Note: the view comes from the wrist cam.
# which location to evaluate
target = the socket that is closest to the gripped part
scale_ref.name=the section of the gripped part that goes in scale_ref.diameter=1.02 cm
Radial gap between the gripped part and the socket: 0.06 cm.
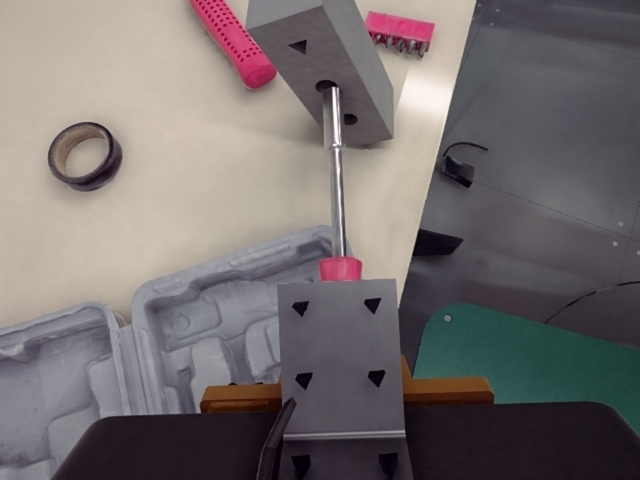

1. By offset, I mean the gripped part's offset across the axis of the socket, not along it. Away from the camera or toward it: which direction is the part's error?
Away from the camera.
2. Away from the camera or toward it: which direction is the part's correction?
Toward the camera.
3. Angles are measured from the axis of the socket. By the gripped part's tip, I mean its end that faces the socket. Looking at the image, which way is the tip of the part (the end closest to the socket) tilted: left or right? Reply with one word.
left
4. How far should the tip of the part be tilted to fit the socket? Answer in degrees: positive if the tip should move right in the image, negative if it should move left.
+5°
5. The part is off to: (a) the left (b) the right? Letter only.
b
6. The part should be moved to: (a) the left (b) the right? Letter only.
a
